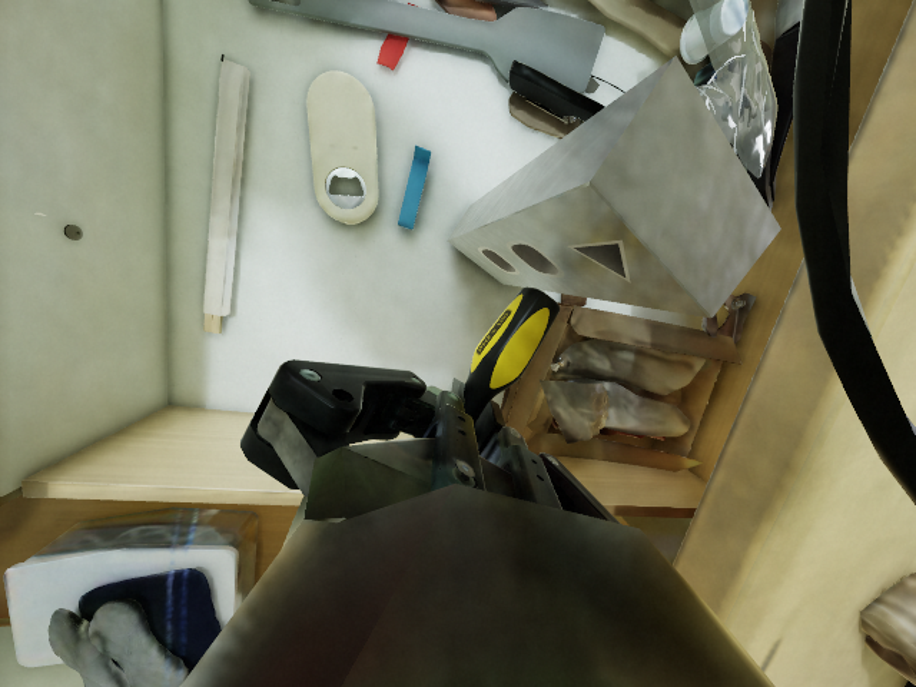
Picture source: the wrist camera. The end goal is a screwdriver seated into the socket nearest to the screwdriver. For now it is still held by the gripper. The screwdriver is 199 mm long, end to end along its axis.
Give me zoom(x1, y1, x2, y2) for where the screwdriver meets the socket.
zoom(410, 180, 650, 420)
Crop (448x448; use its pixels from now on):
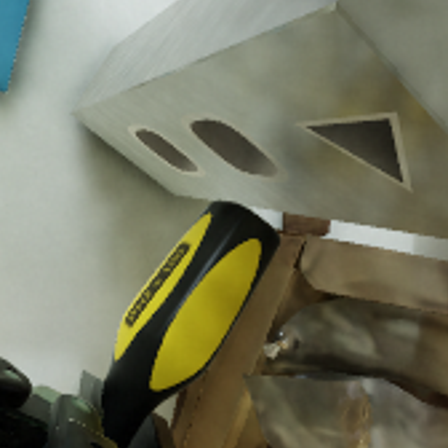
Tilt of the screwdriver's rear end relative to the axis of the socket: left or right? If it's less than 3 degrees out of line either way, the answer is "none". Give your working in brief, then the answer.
Leading end at (250, 214)
50 mm back along its center line: (157, 352)
If it were straight, that would be at (155, 351)
The difference has a component of 1.8 px right
At about 3.28 px/mm, that's 1.8 / 3.28 = 0.5 mm
Its rear end leans asin(0.5 / 50) = 1° that way, so its leading end points left
Answer: none
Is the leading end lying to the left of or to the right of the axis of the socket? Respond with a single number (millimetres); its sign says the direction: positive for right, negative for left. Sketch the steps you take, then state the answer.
Leading end at (250, 214), socket at (232, 148)
Gap along the axis ≈ 12.4 mm
Pushed straight in, it lands at (275, 179)
Its miss has a component of 52.3 px right
Scale that way ≈ 3.41 px/mm
Offset = 52.3 / 3.41 = 15.3 mm
Answer: 15.3
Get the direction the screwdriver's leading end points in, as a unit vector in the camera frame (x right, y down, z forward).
[0.55, -0.83, -0.10]
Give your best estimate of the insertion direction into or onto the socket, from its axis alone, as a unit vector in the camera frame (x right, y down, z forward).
[0.56, -0.82, -0.09]
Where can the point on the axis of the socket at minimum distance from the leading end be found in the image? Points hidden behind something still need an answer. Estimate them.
(208, 184)
